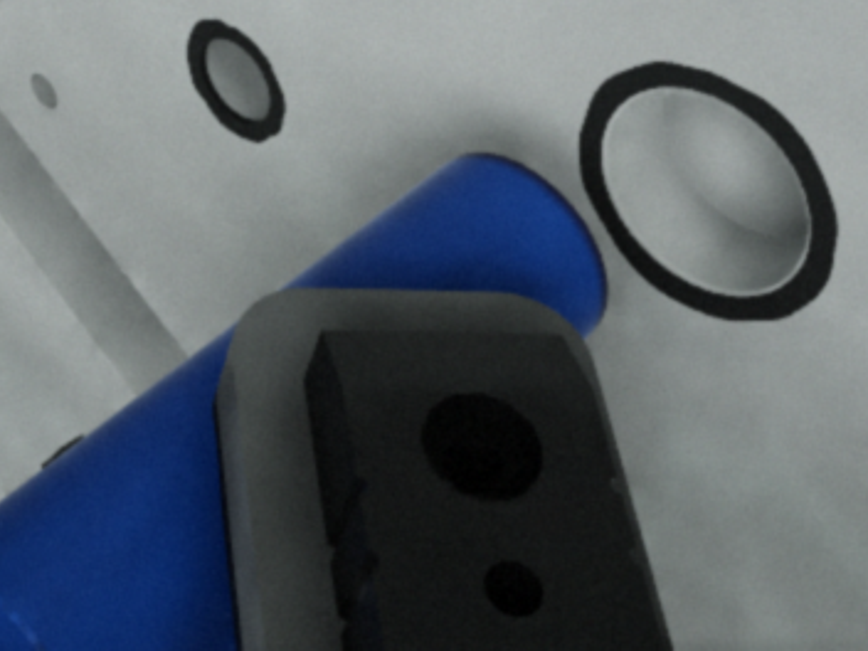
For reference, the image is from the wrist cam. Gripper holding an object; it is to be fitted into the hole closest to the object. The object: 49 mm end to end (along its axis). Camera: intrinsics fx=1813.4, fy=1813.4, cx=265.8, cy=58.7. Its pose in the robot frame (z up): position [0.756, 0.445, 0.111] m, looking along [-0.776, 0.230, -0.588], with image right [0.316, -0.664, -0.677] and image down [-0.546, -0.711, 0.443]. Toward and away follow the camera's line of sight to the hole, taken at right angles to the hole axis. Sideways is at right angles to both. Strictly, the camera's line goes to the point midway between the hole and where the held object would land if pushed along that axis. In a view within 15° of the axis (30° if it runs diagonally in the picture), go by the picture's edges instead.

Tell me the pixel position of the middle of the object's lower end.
(518, 246)
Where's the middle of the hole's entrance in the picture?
(701, 193)
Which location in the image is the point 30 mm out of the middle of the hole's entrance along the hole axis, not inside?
(448, 423)
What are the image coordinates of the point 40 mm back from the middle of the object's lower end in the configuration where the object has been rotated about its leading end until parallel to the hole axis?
(117, 585)
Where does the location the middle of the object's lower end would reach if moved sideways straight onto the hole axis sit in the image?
(611, 276)
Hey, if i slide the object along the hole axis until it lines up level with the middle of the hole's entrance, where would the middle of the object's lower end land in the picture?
(610, 168)
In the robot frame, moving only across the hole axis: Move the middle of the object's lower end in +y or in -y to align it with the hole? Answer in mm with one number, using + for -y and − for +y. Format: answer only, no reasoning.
6.1
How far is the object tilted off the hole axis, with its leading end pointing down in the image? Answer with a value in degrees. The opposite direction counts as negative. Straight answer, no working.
0.3
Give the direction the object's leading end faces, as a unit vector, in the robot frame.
[0.00, 0.00, -1.00]
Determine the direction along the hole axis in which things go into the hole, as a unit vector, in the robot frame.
[0.00, 0.00, -1.00]
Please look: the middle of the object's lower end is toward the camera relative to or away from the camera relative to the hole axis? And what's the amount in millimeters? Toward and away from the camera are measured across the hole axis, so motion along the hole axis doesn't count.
Away, 5.4 mm
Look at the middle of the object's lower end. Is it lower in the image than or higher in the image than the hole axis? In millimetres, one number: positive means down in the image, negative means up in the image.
-5.8
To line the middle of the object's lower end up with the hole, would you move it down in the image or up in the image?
Down
